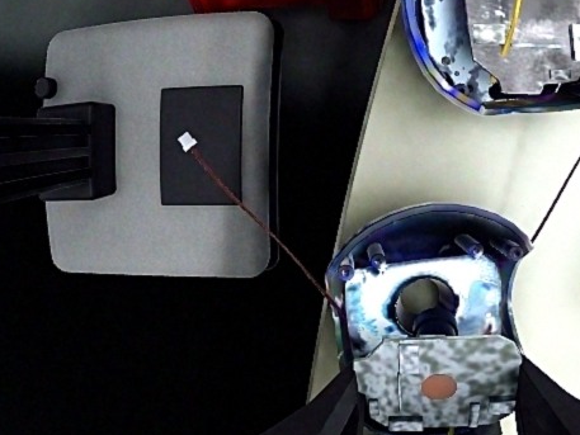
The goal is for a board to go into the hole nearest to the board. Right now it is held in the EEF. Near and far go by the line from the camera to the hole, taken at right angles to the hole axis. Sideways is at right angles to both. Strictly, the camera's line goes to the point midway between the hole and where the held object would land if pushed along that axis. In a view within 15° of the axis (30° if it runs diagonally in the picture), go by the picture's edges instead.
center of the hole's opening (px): (426, 308)
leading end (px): (435, 325)
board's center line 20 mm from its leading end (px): (437, 359)
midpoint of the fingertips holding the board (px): (437, 372)
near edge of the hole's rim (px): (412, 282)
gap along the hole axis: 4.4 mm
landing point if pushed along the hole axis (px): (432, 320)
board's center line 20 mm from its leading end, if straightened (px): (448, 349)
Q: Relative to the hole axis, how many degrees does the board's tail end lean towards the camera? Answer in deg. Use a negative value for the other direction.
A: -6
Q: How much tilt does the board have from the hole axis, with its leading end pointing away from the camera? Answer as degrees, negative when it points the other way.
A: -6
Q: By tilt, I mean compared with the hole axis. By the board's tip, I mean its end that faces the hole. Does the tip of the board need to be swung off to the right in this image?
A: No.
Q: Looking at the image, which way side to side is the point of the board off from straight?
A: Right
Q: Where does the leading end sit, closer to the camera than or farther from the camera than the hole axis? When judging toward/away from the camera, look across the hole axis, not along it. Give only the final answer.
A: farther
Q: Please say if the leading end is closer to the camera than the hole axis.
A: no
